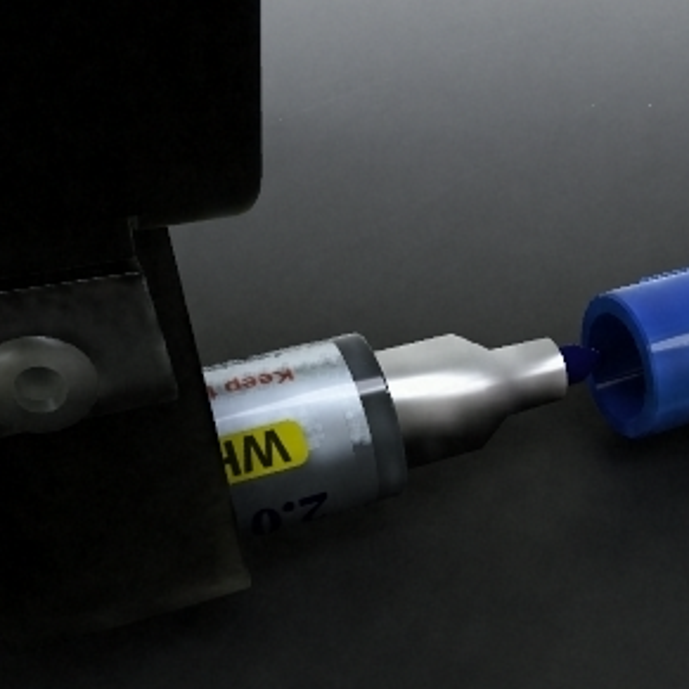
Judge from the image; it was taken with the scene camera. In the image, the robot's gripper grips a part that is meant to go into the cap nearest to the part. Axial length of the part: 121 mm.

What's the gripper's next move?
It's lined up and straight, so slide it straight in.
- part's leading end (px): (600, 356)
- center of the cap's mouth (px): (615, 368)
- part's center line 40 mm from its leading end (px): (261, 445)
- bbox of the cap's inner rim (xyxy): [588, 312, 645, 422]
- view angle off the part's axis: 64 deg
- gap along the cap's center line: 2.0 mm
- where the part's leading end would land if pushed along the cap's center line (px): (615, 352)
